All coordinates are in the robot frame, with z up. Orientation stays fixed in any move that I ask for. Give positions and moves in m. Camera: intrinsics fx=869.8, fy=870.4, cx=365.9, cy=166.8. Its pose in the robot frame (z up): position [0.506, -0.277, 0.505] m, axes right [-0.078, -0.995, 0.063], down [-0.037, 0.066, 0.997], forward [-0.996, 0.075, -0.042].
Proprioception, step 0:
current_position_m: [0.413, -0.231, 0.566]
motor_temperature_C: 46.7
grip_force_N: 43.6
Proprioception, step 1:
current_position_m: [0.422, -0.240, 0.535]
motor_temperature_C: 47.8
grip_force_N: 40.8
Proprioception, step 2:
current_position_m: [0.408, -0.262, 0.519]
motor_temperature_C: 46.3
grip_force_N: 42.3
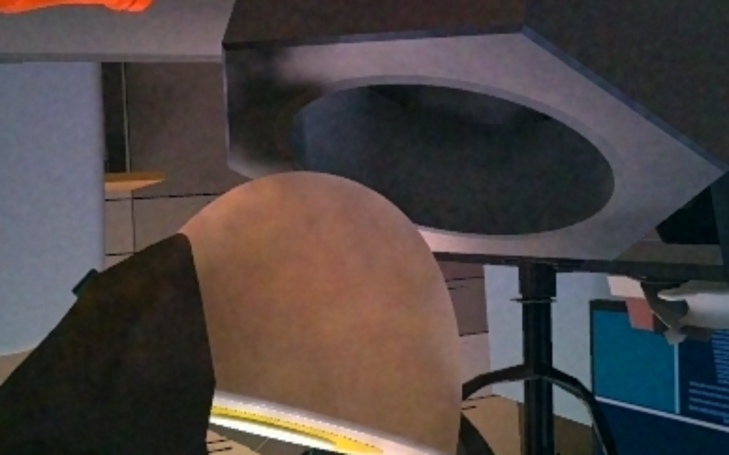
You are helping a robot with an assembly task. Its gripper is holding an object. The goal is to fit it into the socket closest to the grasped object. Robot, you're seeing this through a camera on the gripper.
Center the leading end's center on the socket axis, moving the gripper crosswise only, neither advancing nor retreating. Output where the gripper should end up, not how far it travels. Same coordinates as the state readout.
[0.409, -0.275, 0.522]

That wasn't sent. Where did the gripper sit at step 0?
[0.413, -0.231, 0.566]
